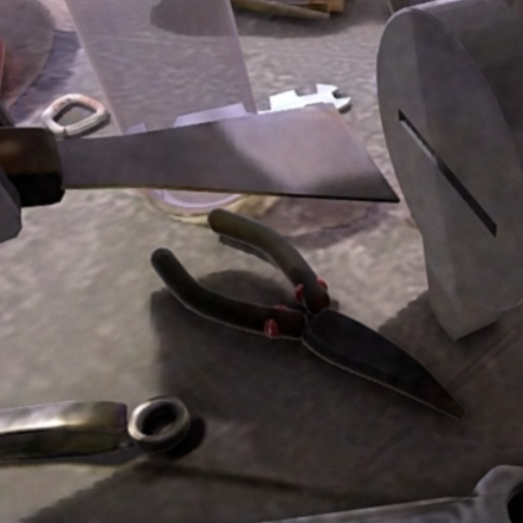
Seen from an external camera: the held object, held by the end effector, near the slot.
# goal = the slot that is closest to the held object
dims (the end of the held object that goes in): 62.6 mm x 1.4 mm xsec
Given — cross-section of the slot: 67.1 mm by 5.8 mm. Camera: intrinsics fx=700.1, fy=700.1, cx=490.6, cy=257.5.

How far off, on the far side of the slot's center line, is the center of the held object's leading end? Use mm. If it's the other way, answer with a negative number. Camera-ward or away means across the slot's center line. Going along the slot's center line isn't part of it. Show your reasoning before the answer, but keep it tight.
Leading end at (364, 149), slot at (443, 168)
Gap along the axis ≈ 17.5 mm
Pushed straight in, it lands at (408, 134)
Its miss has a component of 22.0 px further from the camera
Scale that way ≈ 1.03 px/mm
Offset = 22.0 / 1.03 = 21.4 mm
So: 21.4

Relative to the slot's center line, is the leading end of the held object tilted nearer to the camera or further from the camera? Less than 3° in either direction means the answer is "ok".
further

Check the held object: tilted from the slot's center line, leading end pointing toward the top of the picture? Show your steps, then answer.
Leading end at (364, 149)
50 mm back along its center line: (216, 156)
If it were straight, that would be at (223, 195)
The difference has a component of 37.1 px toward the top of the picture
At about 3.21 px/mm, that's 37.1 / 3.21 = 11.6 mm
Its rear end leans asin(11.6 / 50) = 13° that way, so its leading end points toward the bottom of the picture
So: no

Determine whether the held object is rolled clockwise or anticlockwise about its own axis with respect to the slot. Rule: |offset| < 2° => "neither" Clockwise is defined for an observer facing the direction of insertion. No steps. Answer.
anticlockwise
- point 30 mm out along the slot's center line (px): (362, 197)
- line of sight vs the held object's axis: 66°
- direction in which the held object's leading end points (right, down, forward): [0.83, -0.13, 0.55]
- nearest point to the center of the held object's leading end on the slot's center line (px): (397, 185)
